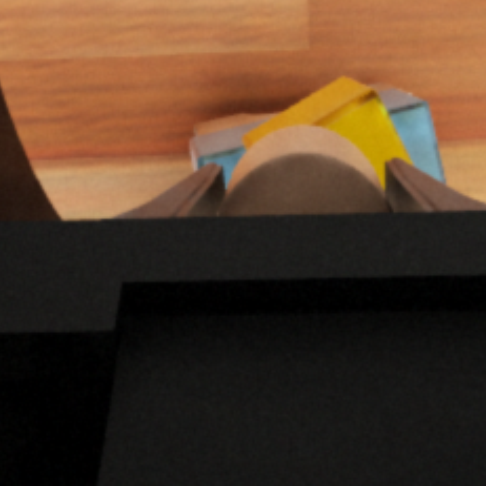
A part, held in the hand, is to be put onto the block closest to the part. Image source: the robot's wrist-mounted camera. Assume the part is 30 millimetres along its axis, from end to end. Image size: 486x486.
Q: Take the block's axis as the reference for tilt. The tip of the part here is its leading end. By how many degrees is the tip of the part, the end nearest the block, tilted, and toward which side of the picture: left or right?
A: 11° to the right
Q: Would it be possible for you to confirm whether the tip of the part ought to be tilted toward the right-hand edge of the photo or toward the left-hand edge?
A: It ought to be tilted toward the left-hand edge.
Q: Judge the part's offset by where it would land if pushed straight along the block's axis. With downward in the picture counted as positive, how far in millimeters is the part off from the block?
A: -2 mm
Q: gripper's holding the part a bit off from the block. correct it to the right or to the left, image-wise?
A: to the right
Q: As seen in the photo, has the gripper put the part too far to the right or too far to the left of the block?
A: It has put it too far to the left.
